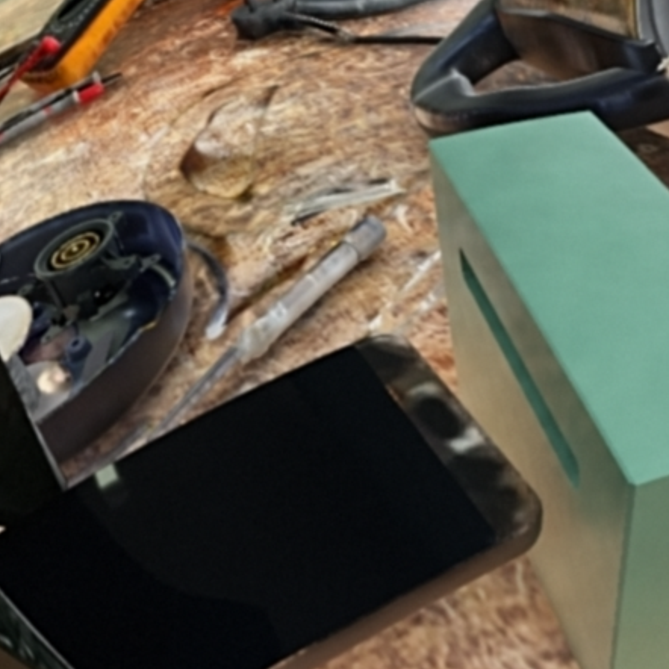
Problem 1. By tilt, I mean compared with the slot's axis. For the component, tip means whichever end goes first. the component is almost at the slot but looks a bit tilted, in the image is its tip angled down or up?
its tip is angled up.

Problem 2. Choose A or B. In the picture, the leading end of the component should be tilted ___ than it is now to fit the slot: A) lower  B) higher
A

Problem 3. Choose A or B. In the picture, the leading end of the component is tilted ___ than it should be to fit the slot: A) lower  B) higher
B

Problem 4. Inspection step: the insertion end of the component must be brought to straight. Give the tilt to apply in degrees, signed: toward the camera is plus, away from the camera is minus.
10°

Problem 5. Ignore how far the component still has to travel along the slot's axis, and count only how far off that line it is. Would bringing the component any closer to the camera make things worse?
No

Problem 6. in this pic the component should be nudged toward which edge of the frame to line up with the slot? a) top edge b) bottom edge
a

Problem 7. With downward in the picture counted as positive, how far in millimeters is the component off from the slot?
+10.6 mm

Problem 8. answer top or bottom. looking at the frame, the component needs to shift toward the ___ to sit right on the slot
top
